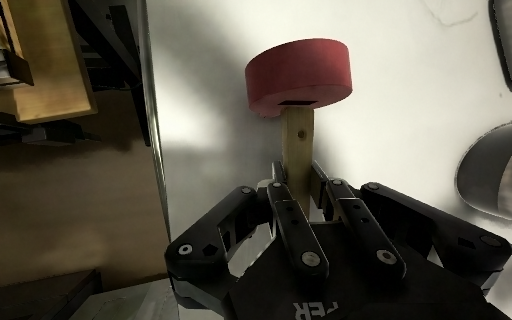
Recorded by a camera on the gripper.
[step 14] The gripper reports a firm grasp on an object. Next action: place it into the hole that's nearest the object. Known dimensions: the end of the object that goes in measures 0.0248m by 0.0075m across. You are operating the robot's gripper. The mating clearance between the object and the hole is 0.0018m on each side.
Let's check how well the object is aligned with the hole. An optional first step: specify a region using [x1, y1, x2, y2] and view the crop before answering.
[240, 70, 390, 220]
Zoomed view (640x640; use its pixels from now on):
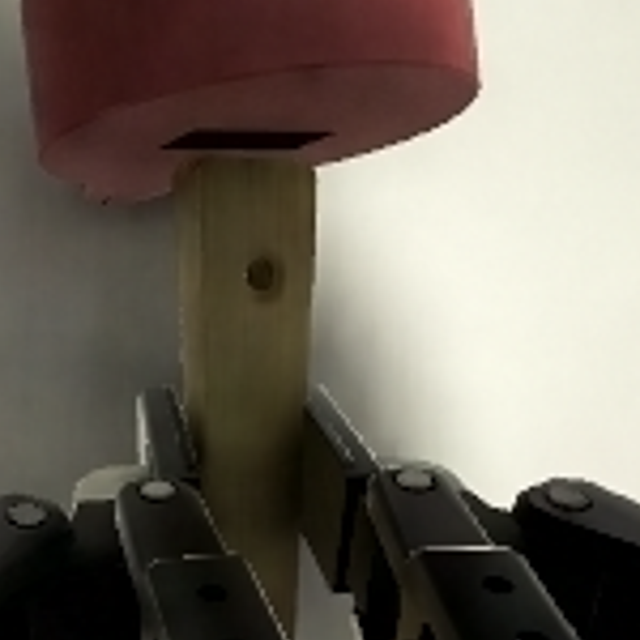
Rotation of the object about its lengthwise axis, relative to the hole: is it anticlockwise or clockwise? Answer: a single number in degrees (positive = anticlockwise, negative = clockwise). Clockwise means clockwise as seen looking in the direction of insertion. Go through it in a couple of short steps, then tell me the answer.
Across its leading end, its midline runs from (185, 157) to (300, 161)
Matched to the hole, that would run from (185, 157) to (301, 161)
So it's rolled about 1° clockwise
Final answer: -1
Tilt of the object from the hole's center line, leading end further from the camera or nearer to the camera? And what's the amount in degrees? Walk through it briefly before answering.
If it were straight, the object would be seen about 78° from end-on
It's seen about 82° from end-on
Its rear end leans 82 - 78 = 4° further from the camera, so its leading end points nearer to the camera
Final answer: 4° nearer
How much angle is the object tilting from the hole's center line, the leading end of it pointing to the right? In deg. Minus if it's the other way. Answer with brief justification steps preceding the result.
Leading end at (245, 159)
50 mm back along its center line: (250, 454)
If it were straight, that would be at (276, 456)
The difference has a component of 25.9 px to the left
At about 6.0 px/mm, that's 25.9 / 6.0 = 4.3 mm
Its rear end leans asin(4.3 / 50) = 5° that way, so its leading end points to the right
Final answer: 5
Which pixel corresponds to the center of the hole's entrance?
(248, 140)
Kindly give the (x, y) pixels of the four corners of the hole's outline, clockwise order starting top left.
(155, 149), (192, 129), (339, 131), (295, 150)
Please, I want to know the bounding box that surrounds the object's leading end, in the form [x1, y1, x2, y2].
[173, 153, 315, 164]
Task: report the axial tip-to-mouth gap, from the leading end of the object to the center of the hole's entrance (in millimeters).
2.3
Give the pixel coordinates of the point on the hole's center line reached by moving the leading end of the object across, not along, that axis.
(249, 154)
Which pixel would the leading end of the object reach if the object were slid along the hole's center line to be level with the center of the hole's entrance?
(243, 145)
